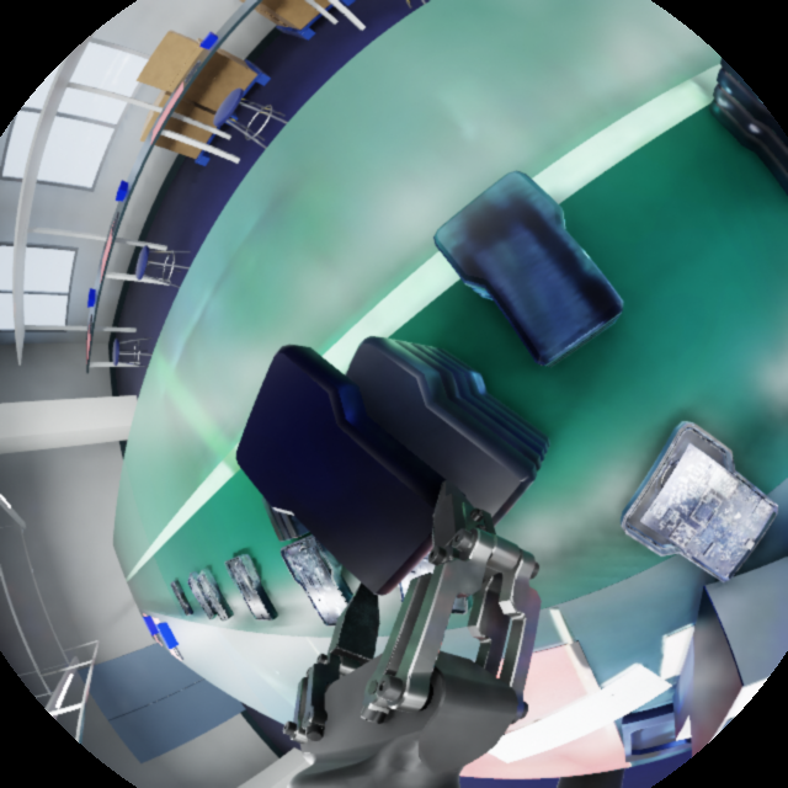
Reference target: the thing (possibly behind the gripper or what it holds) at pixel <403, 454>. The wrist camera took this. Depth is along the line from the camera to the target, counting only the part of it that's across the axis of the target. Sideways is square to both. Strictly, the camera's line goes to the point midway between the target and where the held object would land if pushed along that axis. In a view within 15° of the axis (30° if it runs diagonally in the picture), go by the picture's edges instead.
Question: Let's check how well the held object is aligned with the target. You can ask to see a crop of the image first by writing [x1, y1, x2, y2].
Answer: [280, 270, 680, 670]
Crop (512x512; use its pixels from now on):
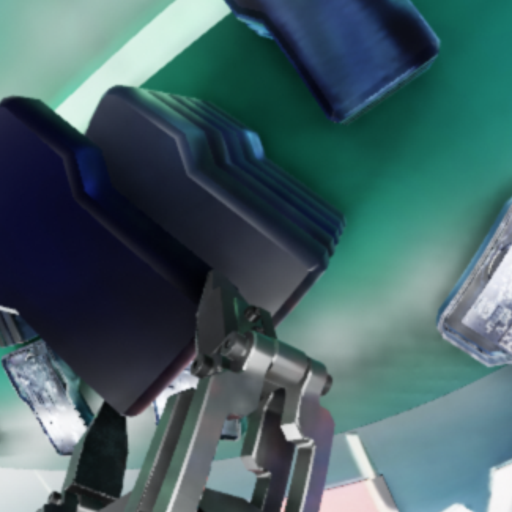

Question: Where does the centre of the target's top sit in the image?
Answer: (159, 236)

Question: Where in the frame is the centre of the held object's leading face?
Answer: (79, 255)

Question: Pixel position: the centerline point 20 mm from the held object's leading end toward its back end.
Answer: (52, 264)

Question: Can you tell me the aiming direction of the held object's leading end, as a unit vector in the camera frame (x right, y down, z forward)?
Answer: [0.45, -0.02, 0.89]

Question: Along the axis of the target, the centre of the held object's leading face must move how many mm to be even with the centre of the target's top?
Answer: 26.1 mm

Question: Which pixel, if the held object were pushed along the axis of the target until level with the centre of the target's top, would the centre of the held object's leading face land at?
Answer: (111, 244)

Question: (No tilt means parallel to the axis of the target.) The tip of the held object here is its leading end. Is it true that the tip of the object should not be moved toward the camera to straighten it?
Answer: No

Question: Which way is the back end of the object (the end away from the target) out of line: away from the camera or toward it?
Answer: Toward it

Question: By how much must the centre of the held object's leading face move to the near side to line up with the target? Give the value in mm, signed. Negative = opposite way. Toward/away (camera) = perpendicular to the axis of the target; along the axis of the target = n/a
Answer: 30.1

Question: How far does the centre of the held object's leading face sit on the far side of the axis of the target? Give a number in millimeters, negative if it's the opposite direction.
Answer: 30.1
